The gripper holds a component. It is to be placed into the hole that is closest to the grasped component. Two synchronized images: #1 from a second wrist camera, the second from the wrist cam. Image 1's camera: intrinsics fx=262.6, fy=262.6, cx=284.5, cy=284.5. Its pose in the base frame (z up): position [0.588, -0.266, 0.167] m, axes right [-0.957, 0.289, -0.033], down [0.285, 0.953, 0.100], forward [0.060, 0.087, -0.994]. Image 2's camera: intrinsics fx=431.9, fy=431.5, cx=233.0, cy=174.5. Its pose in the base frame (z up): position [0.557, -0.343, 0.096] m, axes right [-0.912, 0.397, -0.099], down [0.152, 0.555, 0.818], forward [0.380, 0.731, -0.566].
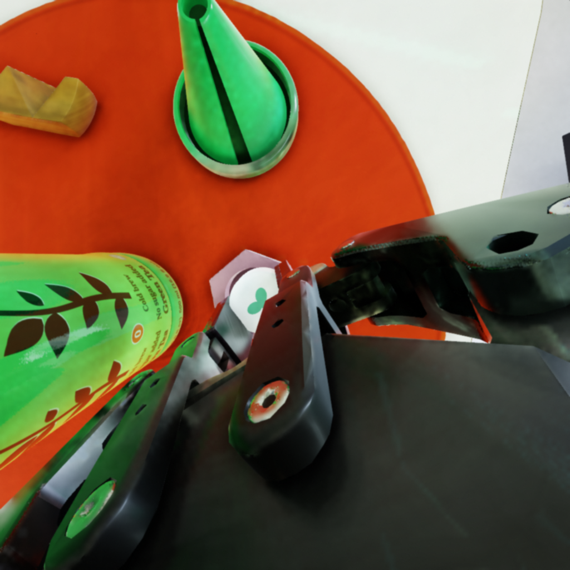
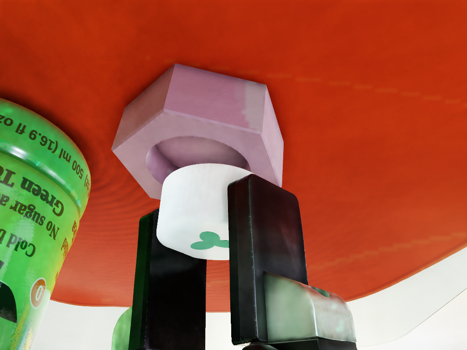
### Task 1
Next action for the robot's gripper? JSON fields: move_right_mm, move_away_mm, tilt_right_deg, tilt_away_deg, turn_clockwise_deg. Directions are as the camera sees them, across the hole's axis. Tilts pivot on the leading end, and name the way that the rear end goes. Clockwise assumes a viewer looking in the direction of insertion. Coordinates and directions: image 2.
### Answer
{"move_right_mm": -6.1, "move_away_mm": 3.3, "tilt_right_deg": -4, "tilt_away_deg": -4, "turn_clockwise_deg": 0}
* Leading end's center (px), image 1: x=263, y=295
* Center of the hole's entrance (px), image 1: x=253, y=296
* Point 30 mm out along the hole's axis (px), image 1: x=243, y=306
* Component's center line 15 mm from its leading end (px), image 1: x=261, y=302
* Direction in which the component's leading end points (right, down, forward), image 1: [-0.01, -0.18, 0.98]
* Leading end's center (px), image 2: x=216, y=189
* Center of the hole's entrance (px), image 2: x=198, y=170
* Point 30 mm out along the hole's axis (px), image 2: x=182, y=262
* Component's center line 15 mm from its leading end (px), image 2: x=212, y=238
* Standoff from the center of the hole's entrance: 8 mm
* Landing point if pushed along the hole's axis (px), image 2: x=219, y=167
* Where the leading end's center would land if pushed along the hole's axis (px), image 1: x=265, y=293

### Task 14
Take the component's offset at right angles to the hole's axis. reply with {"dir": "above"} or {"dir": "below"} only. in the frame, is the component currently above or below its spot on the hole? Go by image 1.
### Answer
{"dir": "above"}

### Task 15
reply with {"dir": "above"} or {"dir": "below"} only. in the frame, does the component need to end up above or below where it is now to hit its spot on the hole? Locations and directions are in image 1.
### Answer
{"dir": "below"}
